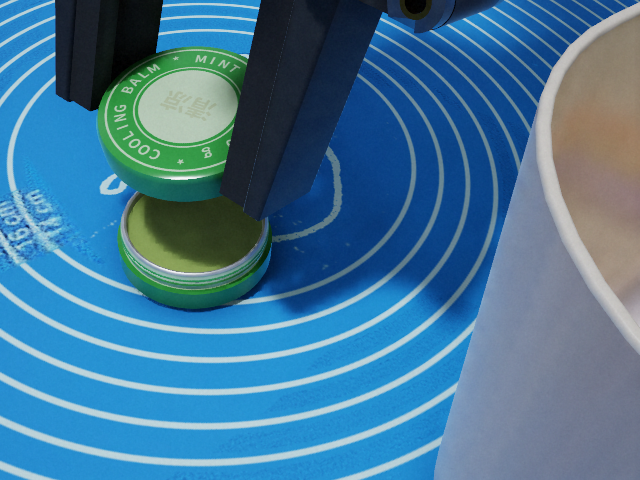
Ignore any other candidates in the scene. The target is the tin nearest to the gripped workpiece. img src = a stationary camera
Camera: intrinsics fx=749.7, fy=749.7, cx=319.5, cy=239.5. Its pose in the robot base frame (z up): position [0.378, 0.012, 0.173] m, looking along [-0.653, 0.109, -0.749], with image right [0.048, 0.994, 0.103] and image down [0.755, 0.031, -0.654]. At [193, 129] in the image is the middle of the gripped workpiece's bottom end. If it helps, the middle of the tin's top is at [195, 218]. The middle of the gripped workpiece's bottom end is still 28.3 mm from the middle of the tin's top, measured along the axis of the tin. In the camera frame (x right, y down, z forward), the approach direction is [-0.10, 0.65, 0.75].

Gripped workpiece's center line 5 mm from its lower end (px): [190, 116]
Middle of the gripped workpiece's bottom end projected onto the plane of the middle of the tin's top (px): [195, 205]
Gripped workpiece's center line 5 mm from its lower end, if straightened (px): [192, 114]

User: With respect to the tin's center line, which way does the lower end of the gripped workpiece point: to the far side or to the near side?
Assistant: Far side

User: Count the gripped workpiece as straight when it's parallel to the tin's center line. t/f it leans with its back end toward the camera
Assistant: true

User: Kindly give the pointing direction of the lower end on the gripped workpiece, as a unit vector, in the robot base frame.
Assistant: [-0.13, 0.11, -0.99]

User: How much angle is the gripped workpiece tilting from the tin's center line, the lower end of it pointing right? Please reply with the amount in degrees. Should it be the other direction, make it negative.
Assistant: 6.8

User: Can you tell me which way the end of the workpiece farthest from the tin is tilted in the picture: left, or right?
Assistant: Left

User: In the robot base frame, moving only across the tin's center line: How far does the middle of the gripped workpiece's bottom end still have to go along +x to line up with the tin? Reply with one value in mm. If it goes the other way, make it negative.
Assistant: 5

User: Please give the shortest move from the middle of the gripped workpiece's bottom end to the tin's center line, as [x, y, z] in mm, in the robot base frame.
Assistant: [5.2, 0.2, 0.0]

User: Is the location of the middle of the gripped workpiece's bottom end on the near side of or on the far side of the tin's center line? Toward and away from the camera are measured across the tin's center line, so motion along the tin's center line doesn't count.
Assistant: Far side

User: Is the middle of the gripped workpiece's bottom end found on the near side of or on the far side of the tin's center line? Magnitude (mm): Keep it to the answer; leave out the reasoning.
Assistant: 5 mm to the far side
